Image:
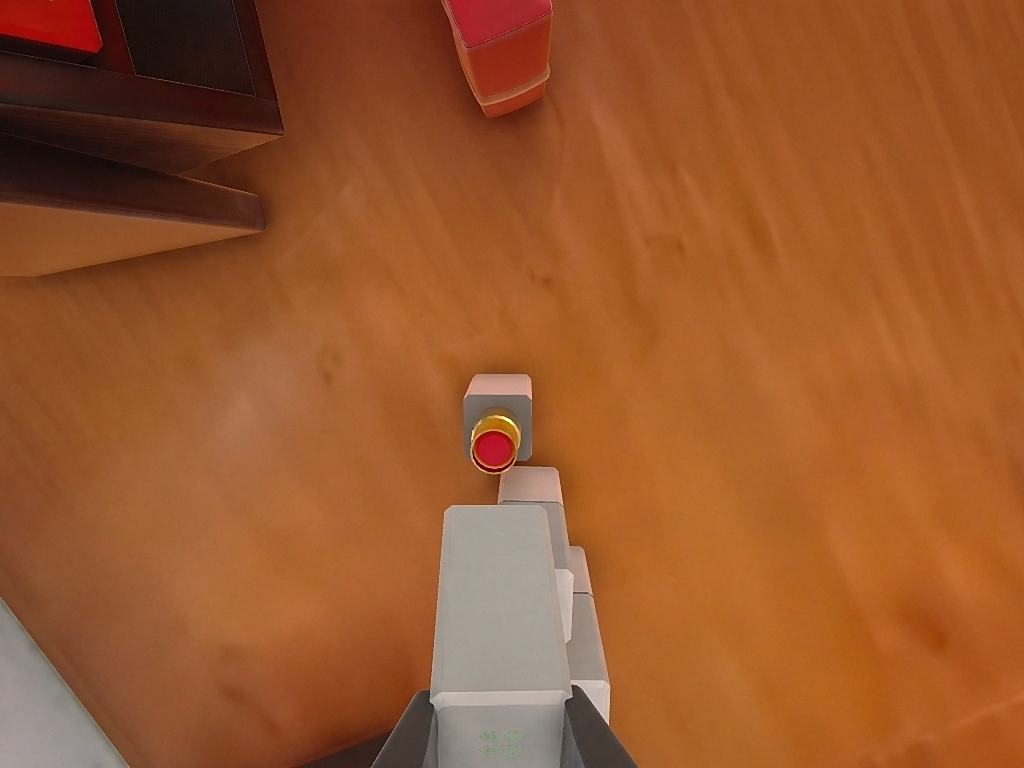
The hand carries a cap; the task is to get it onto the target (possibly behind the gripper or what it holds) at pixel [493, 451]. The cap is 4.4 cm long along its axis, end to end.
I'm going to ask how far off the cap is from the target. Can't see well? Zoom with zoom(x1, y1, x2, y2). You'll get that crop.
zoom(260, 310, 660, 710)
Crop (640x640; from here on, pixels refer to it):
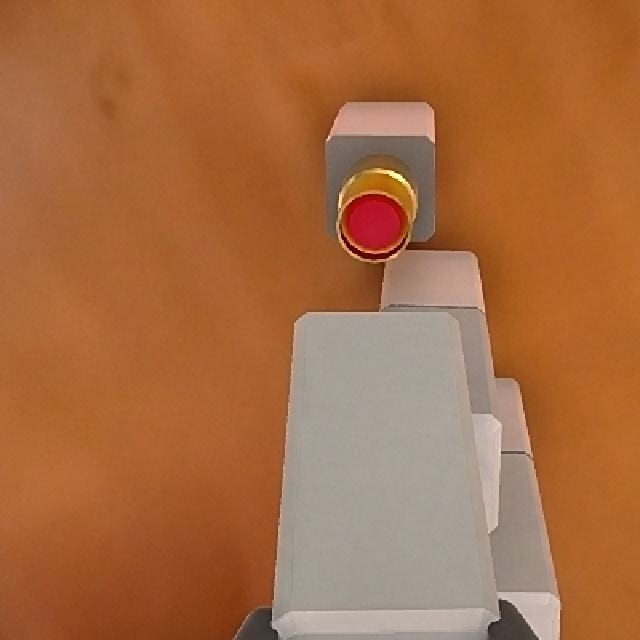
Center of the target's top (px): [374, 226]
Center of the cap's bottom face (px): [375, 374]
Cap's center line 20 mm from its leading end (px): [379, 494]
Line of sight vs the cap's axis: 43°
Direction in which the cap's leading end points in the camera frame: [-0.04, -0.48, 0.88]
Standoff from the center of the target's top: 40 mm
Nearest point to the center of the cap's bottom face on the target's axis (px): [358, 321]
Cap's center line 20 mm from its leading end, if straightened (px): [367, 453]
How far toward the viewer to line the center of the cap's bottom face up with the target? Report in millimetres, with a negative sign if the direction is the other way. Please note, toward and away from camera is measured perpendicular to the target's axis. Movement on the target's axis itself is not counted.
+7
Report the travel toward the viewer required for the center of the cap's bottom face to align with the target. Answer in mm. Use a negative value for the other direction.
+7
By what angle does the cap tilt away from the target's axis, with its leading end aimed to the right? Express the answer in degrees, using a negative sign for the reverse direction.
-6
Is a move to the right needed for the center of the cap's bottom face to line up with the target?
No
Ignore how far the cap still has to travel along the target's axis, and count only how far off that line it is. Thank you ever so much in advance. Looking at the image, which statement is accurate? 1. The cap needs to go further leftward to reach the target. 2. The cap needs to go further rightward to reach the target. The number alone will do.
1
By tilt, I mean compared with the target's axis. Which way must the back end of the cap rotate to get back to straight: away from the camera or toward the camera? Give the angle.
Toward the camera, 16°
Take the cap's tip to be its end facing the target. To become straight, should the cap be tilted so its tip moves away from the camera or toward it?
It should be tilted so its tip moves away from the camera.
